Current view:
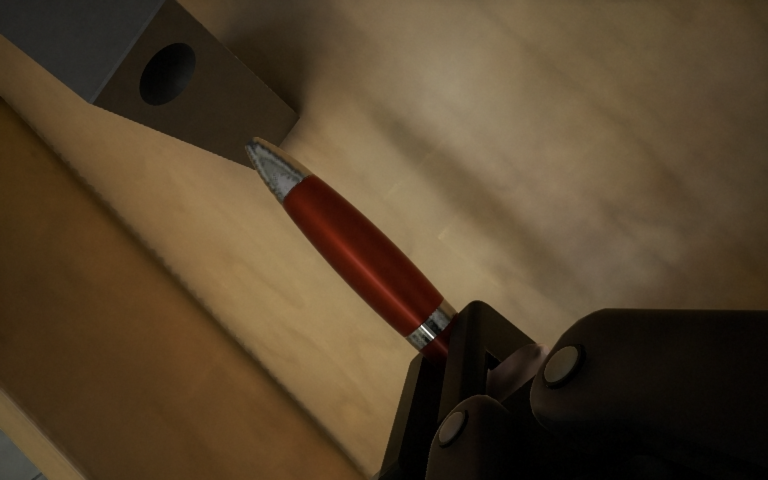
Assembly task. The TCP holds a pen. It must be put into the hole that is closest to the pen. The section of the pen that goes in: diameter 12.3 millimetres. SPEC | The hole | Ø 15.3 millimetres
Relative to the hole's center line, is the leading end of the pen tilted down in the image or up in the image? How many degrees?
8 degrees up

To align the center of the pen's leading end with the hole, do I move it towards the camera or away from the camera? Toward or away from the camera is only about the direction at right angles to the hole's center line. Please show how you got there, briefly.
Leading end at (251, 142), hole at (168, 75)
Gap along the axis ≈ 21.5 mm
Pushed straight in, it lands at (176, 84)
Its miss has a component of 11.5 px away from the camera
Scale that way ≈ 2.8 px/mm
Offset = 11.5 / 2.8 = 4.1 mm
So: Towards

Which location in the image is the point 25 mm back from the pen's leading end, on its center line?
(330, 224)

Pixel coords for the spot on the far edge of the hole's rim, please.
(185, 87)

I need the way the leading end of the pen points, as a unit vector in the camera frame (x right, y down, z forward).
[-0.70, -0.71, 0.08]
